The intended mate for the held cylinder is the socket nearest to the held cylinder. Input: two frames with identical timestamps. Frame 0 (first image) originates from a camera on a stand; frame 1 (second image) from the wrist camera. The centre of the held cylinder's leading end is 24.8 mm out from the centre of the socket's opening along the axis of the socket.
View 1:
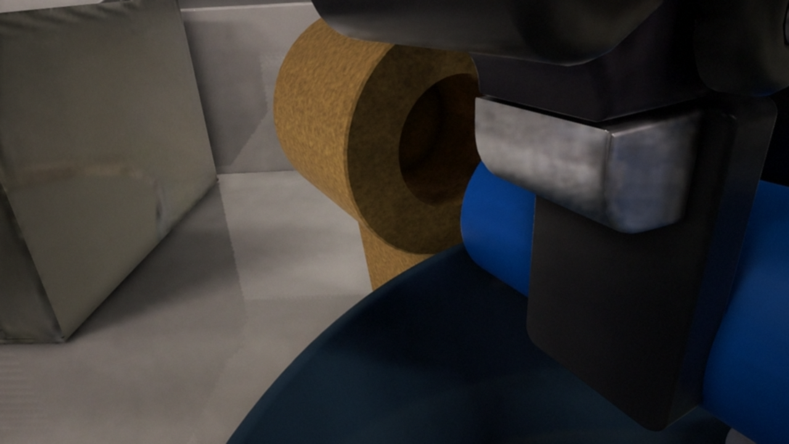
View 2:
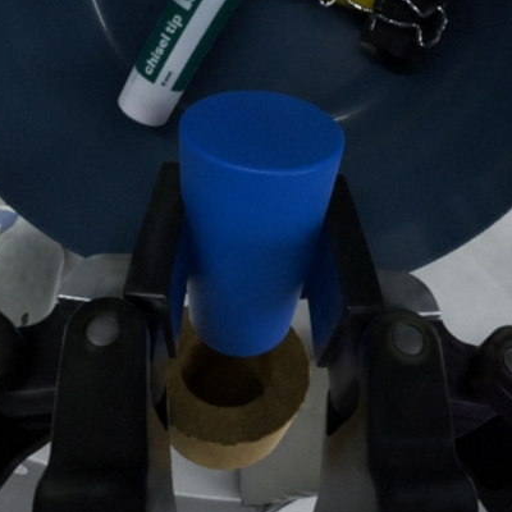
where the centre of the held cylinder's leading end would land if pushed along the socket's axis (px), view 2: (236,351)
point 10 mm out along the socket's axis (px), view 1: (484,154)
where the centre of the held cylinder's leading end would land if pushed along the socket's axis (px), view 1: (446,167)
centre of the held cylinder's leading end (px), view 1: (520,202)
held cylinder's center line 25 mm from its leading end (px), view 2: (247,255)
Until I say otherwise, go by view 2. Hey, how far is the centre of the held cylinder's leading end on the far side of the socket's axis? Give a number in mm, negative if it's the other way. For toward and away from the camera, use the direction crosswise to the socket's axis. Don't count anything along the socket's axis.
5.3
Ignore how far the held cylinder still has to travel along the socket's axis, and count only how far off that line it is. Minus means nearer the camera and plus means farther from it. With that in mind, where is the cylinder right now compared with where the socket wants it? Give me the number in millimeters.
+5.3 mm
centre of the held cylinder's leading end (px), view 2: (240,311)
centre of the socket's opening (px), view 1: (457,143)
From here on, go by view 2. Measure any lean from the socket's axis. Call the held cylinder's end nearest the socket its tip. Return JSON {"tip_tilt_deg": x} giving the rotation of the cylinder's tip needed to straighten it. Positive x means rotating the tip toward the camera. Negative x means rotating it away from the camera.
{"tip_tilt_deg": 2}
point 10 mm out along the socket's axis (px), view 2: (227,350)
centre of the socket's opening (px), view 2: (226,364)
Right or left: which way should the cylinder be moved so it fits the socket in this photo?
left
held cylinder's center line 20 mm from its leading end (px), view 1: (606,239)
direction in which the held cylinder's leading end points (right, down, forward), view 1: [-0.50, -0.33, 0.80]
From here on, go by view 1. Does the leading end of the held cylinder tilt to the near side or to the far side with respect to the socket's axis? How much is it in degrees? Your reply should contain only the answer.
1° to the far side
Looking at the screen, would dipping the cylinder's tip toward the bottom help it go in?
No
